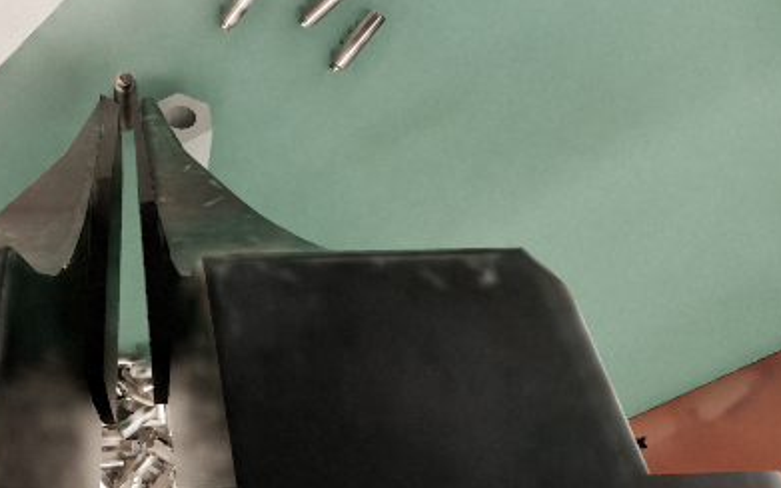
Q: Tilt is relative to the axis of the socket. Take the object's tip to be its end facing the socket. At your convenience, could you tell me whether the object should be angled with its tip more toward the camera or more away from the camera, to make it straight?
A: Toward

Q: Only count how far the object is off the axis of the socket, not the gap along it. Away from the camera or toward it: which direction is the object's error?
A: Toward the camera.

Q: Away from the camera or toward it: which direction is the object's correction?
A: Away from the camera.

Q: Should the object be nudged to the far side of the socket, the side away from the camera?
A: Yes

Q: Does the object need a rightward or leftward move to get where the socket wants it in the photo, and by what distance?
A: Rightward, 14 mm
